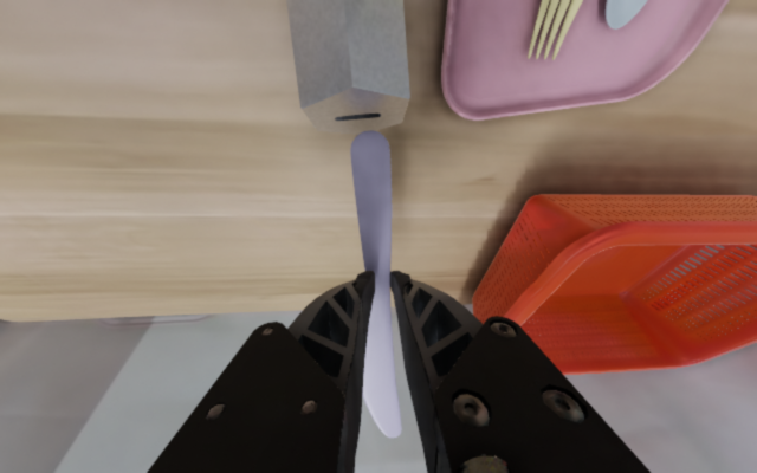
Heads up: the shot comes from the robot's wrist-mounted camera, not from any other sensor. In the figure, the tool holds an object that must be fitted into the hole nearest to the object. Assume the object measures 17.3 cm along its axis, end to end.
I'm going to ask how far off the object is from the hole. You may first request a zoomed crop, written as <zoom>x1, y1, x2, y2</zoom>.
<zoom>270, 100, 490, 320</zoom>
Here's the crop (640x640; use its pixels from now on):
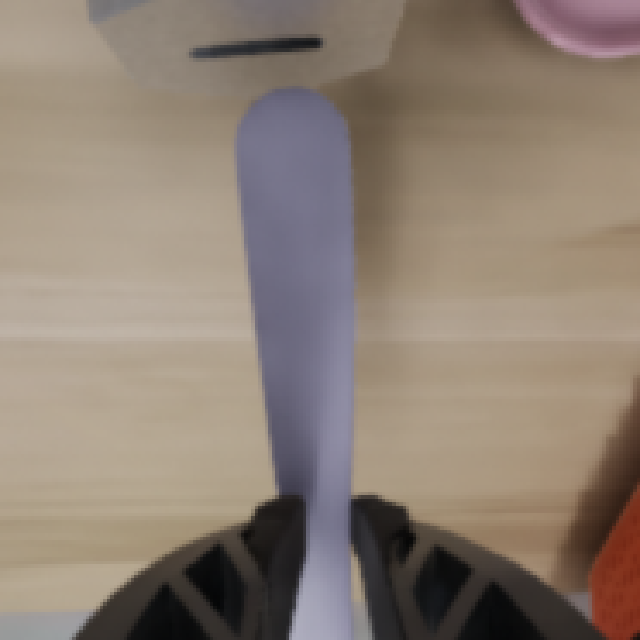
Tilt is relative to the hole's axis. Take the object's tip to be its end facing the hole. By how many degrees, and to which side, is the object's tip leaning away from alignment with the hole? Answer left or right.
3 degrees, right
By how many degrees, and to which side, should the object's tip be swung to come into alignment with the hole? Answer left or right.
3 degrees, left
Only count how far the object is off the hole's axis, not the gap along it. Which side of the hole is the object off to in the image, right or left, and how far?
Right, 5 mm
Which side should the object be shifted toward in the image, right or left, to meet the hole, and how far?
Left, 5 mm
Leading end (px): [291, 88]
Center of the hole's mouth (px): [256, 47]
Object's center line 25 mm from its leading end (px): [297, 240]
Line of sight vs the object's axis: 72°
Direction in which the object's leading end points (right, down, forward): [-0.03, -0.99, -0.14]
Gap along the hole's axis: 6 mm
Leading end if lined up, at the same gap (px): [260, 87]
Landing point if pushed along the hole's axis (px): [288, 49]
